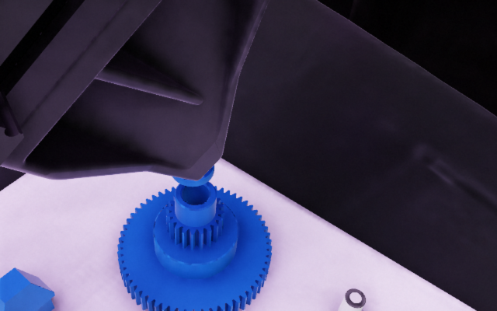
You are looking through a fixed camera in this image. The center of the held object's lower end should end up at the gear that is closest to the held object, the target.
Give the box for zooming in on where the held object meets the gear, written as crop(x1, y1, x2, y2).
crop(130, 120, 250, 240)
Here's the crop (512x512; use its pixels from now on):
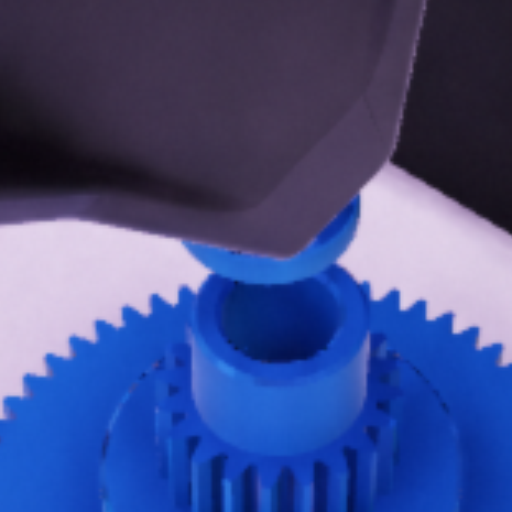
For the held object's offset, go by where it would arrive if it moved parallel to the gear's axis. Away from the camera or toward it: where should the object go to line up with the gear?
Away from it
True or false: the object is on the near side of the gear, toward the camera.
True
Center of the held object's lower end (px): (266, 216)
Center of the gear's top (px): (280, 311)
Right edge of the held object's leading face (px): (359, 217)
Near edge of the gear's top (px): (280, 384)
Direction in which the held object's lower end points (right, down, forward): [-0.09, 0.67, 0.74]
